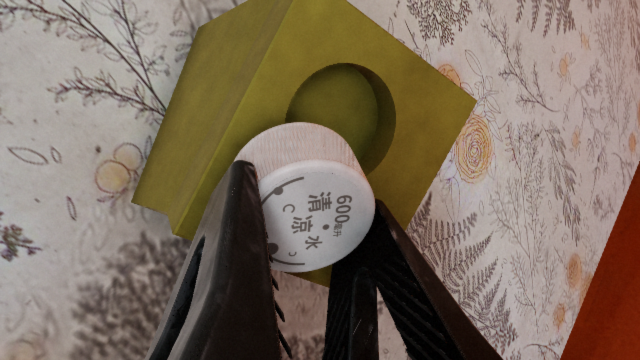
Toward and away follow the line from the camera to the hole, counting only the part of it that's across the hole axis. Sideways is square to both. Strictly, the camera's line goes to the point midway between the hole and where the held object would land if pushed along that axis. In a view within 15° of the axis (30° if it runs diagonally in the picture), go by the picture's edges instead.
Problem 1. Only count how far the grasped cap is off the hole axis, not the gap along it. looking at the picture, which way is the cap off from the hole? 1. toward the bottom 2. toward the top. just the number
1
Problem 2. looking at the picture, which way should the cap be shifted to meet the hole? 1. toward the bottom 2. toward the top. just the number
2
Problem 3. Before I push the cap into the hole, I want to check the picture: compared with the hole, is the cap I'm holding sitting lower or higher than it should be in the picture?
lower
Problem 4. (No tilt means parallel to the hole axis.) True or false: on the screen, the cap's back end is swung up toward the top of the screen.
False
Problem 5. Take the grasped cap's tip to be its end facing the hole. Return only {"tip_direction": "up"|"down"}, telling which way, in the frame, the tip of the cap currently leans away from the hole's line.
{"tip_direction": "up"}
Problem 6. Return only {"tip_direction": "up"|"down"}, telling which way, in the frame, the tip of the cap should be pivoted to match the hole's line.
{"tip_direction": "down"}
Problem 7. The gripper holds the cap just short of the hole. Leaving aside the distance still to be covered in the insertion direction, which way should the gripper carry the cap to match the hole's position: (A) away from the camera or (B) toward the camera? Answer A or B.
A
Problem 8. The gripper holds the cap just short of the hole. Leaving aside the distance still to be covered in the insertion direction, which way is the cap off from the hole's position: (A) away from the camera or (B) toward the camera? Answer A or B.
B
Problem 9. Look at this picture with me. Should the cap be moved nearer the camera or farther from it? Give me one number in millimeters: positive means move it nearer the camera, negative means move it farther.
-7.2 mm
